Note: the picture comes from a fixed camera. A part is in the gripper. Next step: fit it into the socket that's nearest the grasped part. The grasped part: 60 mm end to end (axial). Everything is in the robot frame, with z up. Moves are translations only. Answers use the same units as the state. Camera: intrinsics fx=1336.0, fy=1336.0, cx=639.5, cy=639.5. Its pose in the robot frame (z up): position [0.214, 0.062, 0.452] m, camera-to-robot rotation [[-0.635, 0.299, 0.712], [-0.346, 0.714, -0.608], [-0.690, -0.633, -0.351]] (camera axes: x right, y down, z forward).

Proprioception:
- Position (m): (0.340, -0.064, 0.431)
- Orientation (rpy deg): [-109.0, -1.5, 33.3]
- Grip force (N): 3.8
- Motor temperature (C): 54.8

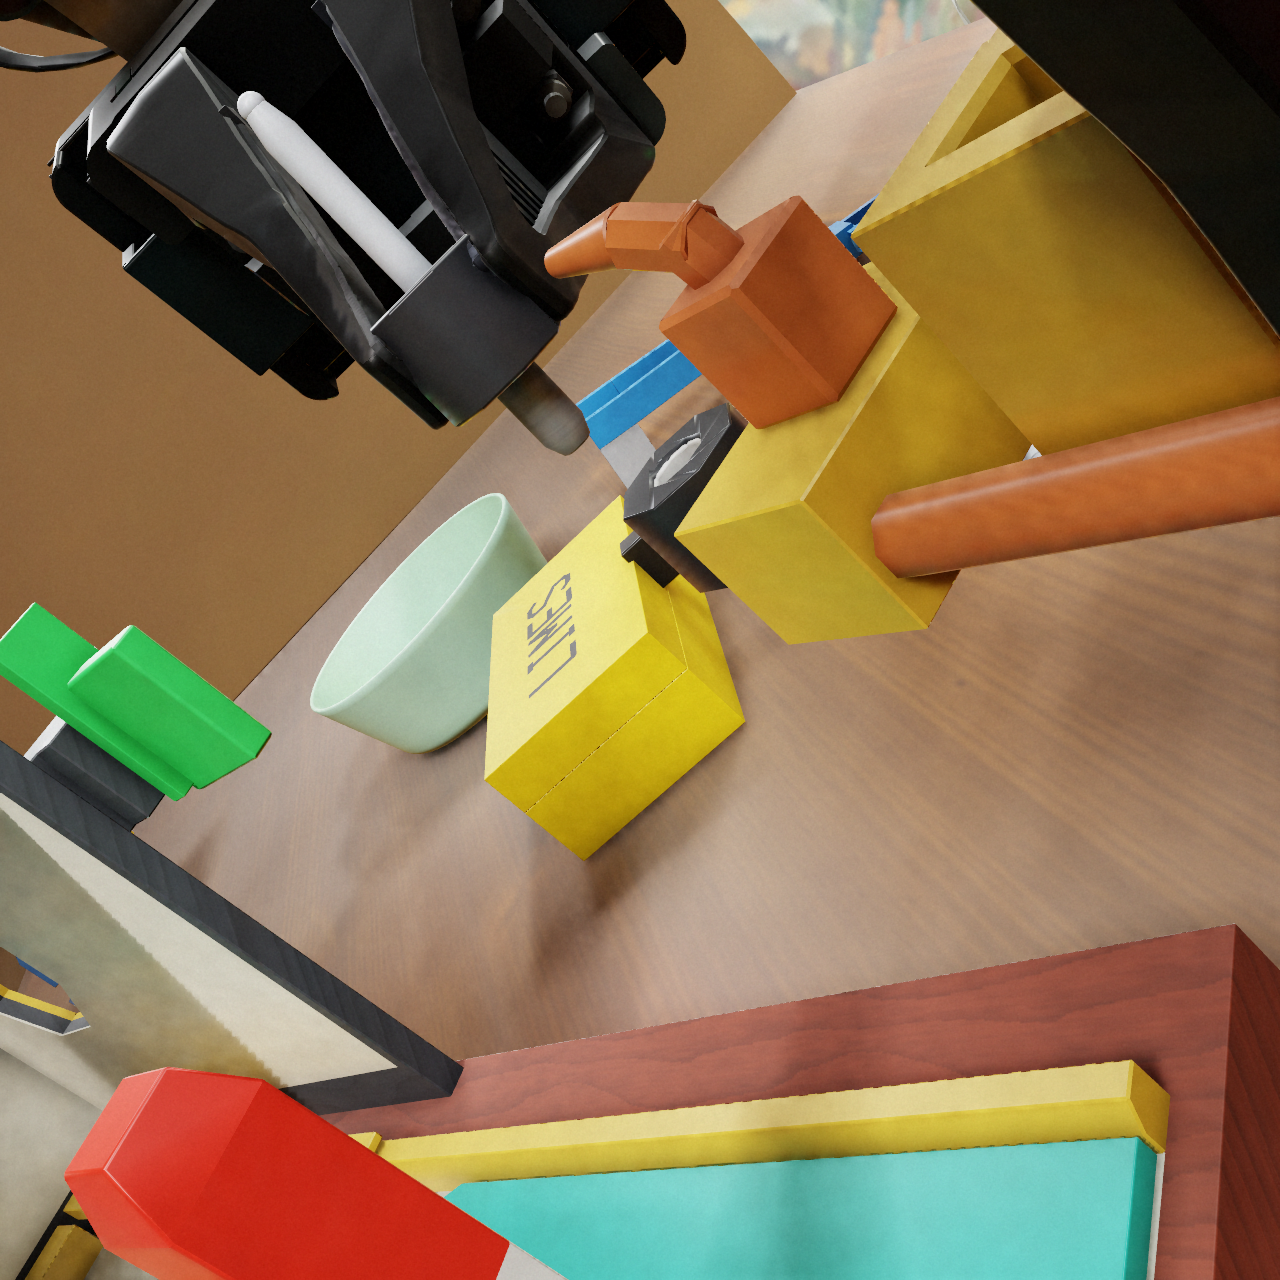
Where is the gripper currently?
(0.340, -0.064, 0.431)
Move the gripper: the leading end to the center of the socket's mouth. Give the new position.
(0.332, -0.066, 0.421)
